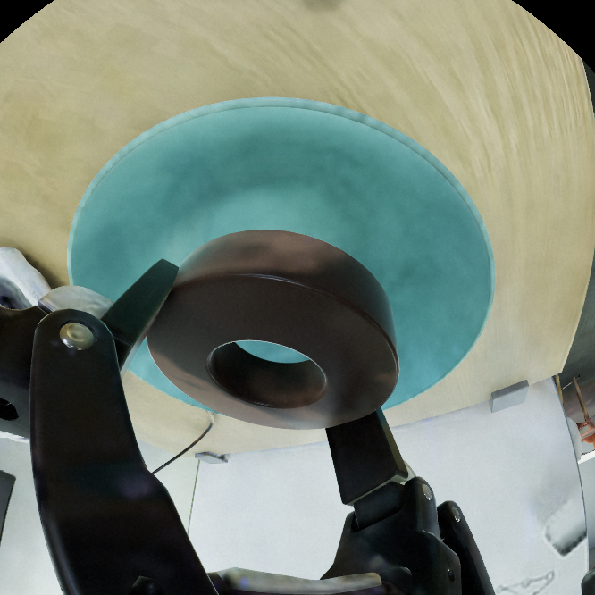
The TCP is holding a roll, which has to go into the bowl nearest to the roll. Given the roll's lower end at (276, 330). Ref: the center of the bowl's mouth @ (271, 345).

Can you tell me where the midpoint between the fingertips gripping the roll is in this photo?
(266, 343)
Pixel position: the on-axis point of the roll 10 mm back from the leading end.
(271, 355)
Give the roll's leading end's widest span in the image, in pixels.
227
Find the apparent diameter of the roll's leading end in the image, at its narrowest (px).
157
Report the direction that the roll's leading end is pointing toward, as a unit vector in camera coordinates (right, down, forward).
[0.16, -0.77, 0.62]
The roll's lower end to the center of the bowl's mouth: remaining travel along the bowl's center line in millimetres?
6.7 mm
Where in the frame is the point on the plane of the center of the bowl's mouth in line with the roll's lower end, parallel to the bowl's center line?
(278, 315)
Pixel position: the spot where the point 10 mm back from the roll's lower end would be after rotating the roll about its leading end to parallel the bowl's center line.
(274, 356)
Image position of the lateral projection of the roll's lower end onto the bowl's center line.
(269, 359)
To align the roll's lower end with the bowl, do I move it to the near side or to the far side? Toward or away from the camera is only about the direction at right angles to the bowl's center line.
Far side
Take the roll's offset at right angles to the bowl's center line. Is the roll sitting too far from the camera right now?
No
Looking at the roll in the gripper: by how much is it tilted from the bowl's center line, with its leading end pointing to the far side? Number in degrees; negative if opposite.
1
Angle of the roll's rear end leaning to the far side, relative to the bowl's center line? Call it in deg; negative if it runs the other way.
-1
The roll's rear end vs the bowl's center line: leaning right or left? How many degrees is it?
5° left
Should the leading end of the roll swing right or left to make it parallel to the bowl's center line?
Left
